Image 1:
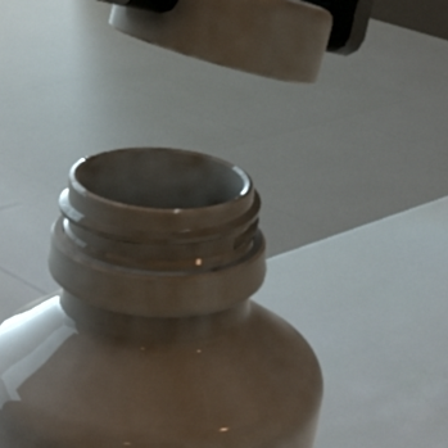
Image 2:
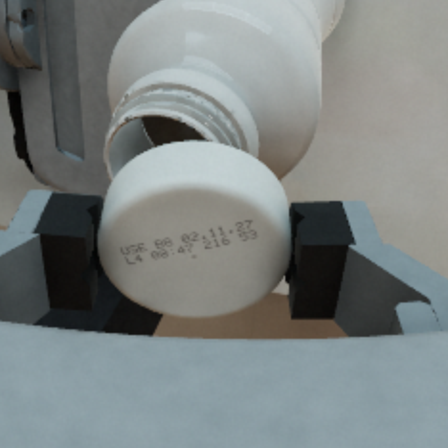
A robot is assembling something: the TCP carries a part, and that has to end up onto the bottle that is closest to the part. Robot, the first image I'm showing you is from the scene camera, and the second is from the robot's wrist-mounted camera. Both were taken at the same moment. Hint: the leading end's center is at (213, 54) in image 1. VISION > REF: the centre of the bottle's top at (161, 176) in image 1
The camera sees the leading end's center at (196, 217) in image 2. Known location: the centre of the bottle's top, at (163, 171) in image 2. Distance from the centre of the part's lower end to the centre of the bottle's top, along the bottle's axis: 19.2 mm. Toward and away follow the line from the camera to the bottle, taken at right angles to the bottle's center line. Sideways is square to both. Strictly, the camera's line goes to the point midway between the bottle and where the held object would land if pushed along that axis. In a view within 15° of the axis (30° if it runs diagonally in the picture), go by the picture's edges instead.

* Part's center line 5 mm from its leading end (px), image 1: (220, 26)
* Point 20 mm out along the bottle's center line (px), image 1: (167, 65)
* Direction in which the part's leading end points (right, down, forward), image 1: [-0.27, 0.91, 0.30]
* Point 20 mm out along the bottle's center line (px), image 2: (132, 218)
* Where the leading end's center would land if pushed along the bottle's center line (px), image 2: (220, 169)
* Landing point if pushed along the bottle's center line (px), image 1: (206, 156)
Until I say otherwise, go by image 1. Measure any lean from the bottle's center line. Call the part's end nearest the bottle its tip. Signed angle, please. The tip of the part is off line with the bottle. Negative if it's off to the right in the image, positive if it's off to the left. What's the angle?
12°
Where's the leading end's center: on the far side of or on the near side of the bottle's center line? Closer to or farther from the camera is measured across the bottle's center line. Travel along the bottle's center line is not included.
Far side
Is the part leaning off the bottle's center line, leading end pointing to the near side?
Yes
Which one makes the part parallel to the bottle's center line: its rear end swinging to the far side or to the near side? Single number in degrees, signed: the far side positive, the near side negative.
-10
